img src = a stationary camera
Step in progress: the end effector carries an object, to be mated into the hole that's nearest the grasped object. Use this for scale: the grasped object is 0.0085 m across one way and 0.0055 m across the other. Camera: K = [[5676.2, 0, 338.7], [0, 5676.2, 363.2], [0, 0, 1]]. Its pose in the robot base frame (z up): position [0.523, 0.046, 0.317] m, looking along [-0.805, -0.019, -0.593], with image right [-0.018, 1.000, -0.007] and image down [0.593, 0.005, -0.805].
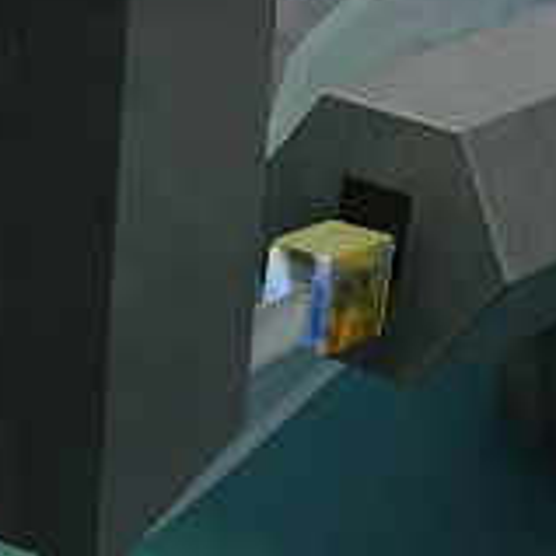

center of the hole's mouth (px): (369, 239)
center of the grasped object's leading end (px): (359, 276)
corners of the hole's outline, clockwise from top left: (344, 174), (413, 195), (393, 305), (325, 283)
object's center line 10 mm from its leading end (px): (303, 296)
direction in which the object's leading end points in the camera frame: [0.44, -0.17, 0.88]
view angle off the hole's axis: 29.0°
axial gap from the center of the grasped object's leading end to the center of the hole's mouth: 2 mm
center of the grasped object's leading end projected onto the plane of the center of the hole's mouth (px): (370, 271)
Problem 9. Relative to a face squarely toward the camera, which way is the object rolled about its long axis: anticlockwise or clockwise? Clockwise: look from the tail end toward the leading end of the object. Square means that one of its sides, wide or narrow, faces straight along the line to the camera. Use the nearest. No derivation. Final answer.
clockwise
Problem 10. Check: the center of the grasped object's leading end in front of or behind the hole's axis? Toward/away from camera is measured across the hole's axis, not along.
behind
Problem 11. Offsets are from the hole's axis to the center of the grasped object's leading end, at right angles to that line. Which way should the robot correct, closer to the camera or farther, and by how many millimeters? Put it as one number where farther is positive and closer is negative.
-1 mm
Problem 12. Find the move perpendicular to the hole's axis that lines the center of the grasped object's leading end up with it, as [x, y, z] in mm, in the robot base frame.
[-1.1, -0.2, 2.4]
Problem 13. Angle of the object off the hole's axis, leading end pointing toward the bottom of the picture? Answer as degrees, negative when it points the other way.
1.7
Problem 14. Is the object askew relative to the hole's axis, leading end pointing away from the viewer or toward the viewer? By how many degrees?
1.4° away
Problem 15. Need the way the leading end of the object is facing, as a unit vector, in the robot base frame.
[-0.82, 0.43, -0.39]
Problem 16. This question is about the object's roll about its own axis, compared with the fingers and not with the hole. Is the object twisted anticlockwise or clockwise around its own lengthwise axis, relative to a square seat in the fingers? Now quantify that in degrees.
1.3° anticlockwise
